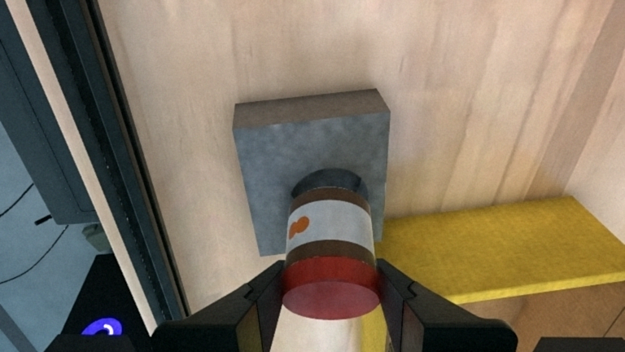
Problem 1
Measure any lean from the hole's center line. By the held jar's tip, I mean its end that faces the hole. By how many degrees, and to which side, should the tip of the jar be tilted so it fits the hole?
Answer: 9.7° to the left

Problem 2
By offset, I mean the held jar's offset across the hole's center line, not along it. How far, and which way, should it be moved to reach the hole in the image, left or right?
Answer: 1.0 mm right

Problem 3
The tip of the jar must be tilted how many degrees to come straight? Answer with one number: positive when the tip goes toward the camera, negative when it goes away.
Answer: -11.5°
